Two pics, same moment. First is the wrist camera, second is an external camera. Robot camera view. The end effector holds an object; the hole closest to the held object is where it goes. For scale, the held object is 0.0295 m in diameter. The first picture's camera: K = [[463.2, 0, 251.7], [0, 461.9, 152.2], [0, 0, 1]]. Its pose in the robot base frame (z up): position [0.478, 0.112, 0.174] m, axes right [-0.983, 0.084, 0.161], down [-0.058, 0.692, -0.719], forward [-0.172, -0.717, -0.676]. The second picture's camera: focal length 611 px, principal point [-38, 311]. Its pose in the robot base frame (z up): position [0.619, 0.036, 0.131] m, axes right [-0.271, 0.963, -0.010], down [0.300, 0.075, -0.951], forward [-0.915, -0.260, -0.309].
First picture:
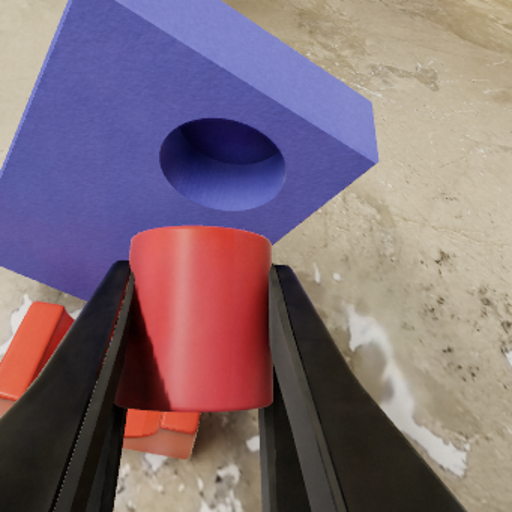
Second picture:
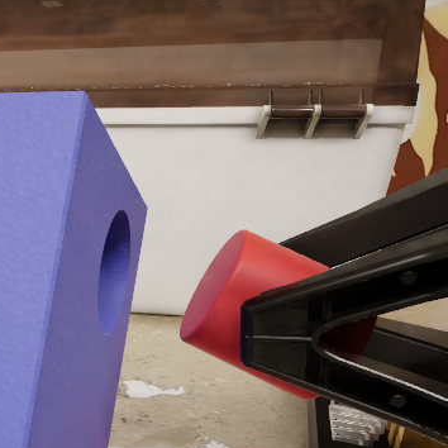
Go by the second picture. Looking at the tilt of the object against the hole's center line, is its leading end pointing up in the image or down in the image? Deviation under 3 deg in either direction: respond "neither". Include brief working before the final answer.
Leading end at [209, 284]
30 mm back along its center line: [332, 343]
If it were straight, that would be at [359, 300]
The difference has a component of 46.5 px down in the image
At about 4.53 px/mm, that's 46.5 / 4.53 = 10.3 mm
Its rear end leans asin(10.3 / 30) = 20° that way, so its leading end points up in the image
Answer: up
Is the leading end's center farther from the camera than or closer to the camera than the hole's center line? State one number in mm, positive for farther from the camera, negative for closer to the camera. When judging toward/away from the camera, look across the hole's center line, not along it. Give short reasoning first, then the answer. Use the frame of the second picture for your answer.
The second picture: leading end at [209, 284], hole at [115, 273]
The first picture: leading end at [202, 241], hole at [222, 168]
Let g be the gap along the axis, d the offset away from the second picture's camera, and s the offset downward in the second picture
s ≈ 0.3 mm
In the second picture it looks 21.8 mm out along the axis: 0.98 g + 0.22 d = 21.8
In the first picture it looks -0.4 mm across the axis (right is positive): 0.98 d - 0.2 s = -0.4
Solving: g = 22.3 mm, d = -0.3 mm
Answer: -0.3
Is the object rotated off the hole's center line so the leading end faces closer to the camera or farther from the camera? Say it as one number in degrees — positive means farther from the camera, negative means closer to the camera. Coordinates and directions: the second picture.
-16
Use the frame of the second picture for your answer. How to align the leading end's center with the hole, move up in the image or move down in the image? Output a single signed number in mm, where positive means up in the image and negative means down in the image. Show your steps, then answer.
Leading end at [209, 284], hole at [115, 273]
Gap along the axis ≈ 22.5 mm
Pushed straight in, it lands at [114, 274]
Its miss has a component of 1.4 px down in the image
Scale that way ≈ 3.99 px/mm
Offset = 1.4 / 3.99 = 0.4 mm
Answer: 0.4
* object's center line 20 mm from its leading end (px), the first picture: [197, 343]
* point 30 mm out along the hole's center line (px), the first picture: [197, 271]
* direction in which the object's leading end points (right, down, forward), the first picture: [0.01, -0.92, 0.39]
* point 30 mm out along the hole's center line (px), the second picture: [245, 287]
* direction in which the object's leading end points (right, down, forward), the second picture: [-0.88, -0.45, 0.14]
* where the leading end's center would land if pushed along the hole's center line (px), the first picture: [220, 168]
